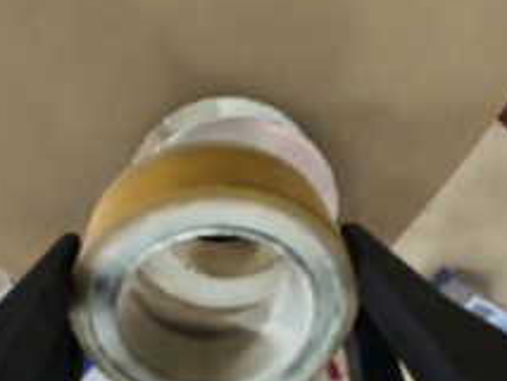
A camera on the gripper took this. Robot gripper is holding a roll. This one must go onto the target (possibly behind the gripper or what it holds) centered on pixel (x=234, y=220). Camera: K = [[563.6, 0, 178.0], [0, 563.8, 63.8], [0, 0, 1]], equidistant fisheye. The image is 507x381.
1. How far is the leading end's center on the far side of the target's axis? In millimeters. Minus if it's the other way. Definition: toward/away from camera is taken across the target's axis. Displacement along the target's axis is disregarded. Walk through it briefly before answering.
Leading end at [210, 254], target at [234, 220]
Gap along the axis ≈ 20.9 mm
Pushed straight on, it lands at [202, 211]
Its miss has a component of 16.9 px closer to the camera
Scale that way ≈ 3.59 px/mm
Offset = 16.9 / 3.59 = 4.7 mm
=> -4.7
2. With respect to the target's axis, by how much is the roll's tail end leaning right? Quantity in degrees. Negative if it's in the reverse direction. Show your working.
Leading end at [210, 254]
20 mm back along its center line: [214, 310]
If it were straight, that would be at [221, 309]
The difference has a component of 6.6 px left
At about 5.62 px/mm, that's 6.6 / 5.62 = 1.2 mm
Its tail end leans asin(1.2 / 20) = 3° that way, so its leading end points right
=> -3
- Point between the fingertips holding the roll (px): [211, 253]
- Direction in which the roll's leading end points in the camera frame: [0.02, -0.20, 0.98]
